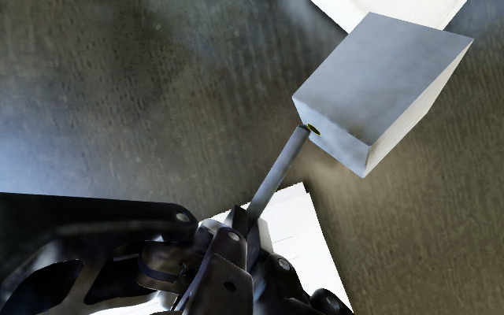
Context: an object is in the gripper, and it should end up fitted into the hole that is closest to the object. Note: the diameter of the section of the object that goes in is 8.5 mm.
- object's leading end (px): (306, 125)
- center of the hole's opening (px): (313, 129)
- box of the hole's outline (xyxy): [307, 123, 320, 135]
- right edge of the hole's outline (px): (320, 135)
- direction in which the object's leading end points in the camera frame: [0.53, -0.85, 0.05]
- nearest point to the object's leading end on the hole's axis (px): (312, 130)
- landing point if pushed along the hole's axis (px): (307, 124)
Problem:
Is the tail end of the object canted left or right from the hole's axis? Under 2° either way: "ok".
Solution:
right
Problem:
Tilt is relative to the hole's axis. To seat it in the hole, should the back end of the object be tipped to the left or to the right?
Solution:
left
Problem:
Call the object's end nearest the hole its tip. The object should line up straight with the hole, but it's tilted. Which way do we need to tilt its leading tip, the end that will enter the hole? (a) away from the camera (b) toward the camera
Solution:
b
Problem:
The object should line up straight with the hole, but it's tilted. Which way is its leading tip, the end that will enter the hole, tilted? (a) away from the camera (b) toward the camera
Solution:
a
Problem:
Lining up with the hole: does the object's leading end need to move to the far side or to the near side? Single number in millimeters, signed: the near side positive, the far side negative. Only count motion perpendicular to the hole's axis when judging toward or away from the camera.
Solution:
0.1
